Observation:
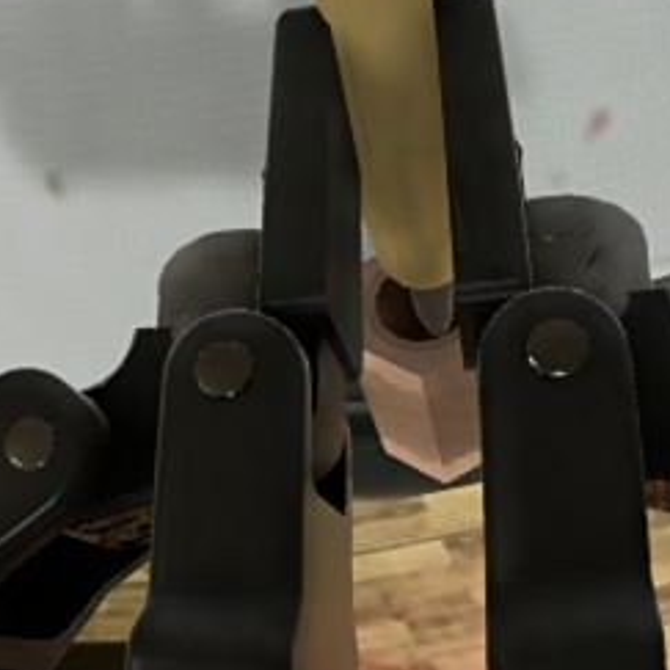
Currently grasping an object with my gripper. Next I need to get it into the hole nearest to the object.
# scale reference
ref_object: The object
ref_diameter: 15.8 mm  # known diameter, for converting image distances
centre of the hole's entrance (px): (422, 299)
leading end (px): (438, 327)
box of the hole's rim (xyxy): [375, 260, 470, 342]
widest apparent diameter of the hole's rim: 96 px
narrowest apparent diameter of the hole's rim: 80 px
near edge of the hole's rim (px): (430, 341)
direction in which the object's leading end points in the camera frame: [0.19, 0.73, 0.65]
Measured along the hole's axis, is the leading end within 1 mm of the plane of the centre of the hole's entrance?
no
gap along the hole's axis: 3.6 mm
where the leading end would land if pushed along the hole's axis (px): (440, 337)
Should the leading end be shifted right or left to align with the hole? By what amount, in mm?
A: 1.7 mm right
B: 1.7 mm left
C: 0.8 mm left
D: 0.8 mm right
B
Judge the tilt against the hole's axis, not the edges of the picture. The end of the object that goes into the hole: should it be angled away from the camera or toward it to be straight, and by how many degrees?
Away from the camera, 5°
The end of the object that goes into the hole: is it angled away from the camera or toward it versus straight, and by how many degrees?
Toward the camera, 5°
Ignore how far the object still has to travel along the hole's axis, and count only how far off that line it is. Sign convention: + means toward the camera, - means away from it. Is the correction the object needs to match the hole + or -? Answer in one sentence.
The correction is -.
